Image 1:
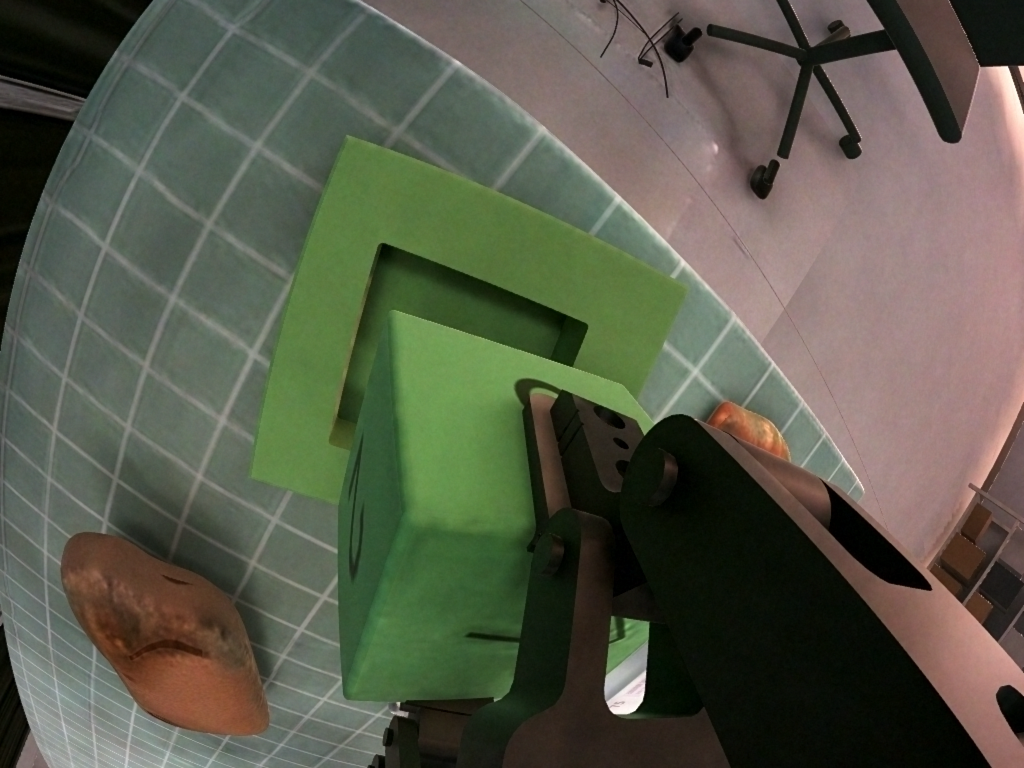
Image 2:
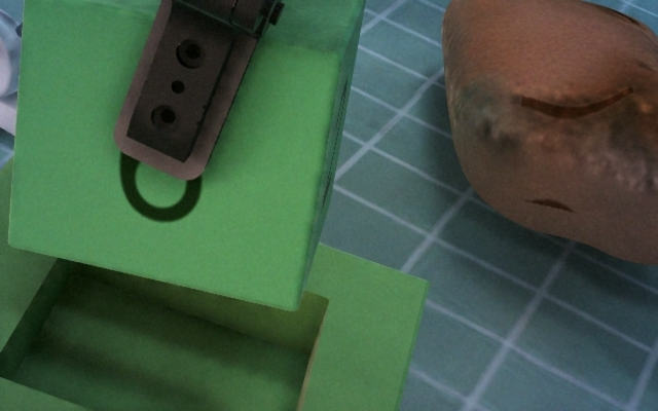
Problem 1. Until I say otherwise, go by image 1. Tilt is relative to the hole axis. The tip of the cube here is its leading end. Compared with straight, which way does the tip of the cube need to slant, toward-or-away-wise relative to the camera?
Away from the camera
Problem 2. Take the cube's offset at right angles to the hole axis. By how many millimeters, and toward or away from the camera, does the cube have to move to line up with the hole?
9.6 mm toward the camera.
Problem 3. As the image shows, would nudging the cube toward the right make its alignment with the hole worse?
Yes
